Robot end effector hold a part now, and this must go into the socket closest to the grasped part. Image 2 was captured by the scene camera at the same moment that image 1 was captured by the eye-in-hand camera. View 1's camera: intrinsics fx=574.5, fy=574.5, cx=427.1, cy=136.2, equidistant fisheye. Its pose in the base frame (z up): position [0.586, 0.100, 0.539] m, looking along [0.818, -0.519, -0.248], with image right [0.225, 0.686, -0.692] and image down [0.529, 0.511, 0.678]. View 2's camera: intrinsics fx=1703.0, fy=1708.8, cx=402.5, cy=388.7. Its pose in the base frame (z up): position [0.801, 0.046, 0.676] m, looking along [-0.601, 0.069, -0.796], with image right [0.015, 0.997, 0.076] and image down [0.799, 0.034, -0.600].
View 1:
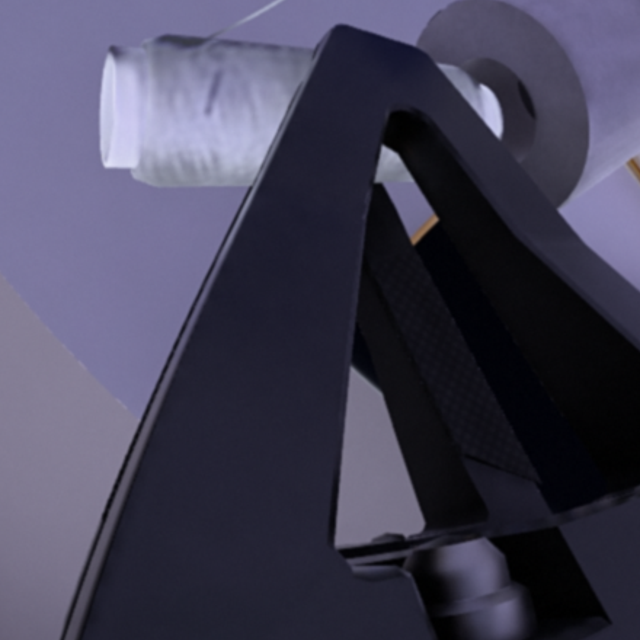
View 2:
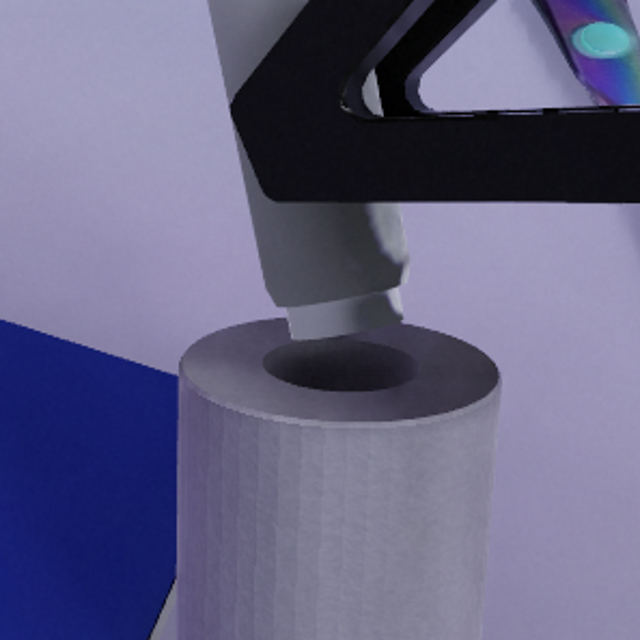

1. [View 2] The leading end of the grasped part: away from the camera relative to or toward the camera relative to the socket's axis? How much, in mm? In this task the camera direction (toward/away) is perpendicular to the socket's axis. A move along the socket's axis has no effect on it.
Toward, 0.4 mm

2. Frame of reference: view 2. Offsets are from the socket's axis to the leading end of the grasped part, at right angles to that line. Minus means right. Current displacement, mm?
-0.7 mm

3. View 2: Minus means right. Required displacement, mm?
0.7 mm

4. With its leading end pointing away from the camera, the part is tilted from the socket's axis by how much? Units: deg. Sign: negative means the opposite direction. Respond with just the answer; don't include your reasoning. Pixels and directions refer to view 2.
-12

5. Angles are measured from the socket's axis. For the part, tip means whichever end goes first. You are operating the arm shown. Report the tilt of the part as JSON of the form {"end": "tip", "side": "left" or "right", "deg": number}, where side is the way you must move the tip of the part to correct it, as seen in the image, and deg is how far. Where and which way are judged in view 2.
{"end": "tip", "side": "left", "deg": 14}
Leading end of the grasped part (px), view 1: [472, 125]
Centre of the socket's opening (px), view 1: [488, 114]
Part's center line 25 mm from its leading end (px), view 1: [342, 119]
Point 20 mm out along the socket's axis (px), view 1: [404, 148]
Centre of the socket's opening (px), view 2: [341, 364]
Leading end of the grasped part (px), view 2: [348, 329]
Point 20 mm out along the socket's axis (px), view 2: [348, 211]
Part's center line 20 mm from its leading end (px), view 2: [317, 172]
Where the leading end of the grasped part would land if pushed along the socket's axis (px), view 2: [346, 365]
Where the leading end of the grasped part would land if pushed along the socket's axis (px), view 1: [490, 118]
